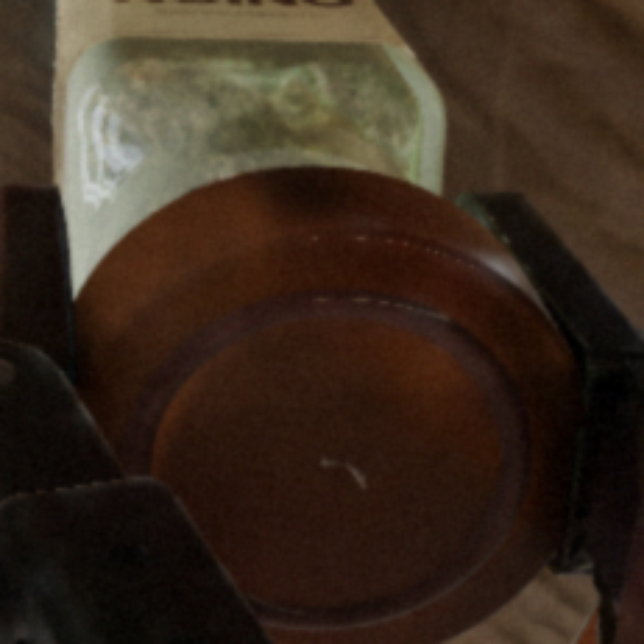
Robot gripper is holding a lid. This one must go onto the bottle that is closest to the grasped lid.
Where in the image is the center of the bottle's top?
(274, 321)
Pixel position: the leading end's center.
(299, 388)
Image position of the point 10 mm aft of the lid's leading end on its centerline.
(319, 452)
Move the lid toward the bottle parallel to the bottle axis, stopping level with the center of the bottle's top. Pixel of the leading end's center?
(267, 289)
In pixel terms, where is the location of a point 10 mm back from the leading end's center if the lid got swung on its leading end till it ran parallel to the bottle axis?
(317, 446)
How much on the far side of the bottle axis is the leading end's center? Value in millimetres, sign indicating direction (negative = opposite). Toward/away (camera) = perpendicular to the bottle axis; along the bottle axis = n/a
-3.7
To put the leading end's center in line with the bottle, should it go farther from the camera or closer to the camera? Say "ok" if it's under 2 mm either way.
farther
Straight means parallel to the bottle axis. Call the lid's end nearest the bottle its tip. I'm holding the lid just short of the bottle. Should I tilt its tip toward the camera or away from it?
Away from the camera.
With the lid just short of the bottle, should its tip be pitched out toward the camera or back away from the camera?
Back away from the camera
